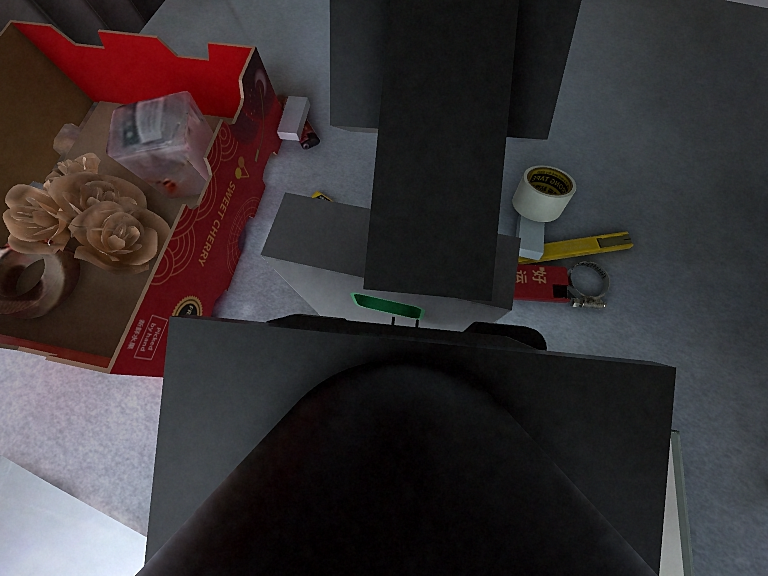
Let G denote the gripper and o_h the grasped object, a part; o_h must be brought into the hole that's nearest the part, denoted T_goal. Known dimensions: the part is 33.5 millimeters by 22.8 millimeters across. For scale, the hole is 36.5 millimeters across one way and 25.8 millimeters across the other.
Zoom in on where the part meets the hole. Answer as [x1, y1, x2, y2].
[350, 200, 550, 400]
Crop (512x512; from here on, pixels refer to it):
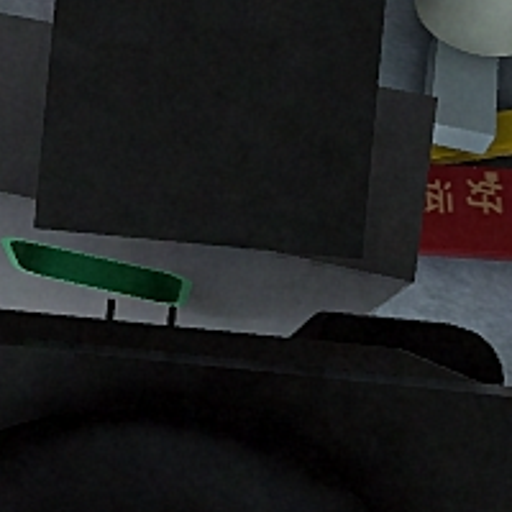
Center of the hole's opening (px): (96, 273)
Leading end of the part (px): (141, 306)
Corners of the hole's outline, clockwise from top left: (6, 237), (184, 277), (176, 306), (21, 270)
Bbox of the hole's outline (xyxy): [6, 237, 184, 306]
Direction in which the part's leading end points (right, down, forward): [0.13, -0.91, 0.40]
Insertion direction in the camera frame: [0.24, -0.92, 0.30]
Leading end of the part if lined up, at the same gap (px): (91, 292)
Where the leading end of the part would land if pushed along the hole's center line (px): (146, 287)

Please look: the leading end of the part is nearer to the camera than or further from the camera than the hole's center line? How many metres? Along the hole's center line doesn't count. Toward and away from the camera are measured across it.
Unclear from this view: probably between 0.000 m and 0.010 m further. I'd look again from closer, or from another side.

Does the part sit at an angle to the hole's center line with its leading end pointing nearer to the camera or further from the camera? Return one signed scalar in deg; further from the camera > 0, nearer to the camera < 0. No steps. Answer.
6

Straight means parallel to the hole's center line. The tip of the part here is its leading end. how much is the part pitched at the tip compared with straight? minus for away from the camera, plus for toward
-6°

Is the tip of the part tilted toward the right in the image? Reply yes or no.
no

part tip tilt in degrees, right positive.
-6

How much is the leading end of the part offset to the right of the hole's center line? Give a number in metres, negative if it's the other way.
0.011

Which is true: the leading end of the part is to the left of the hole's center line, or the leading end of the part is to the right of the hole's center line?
Right
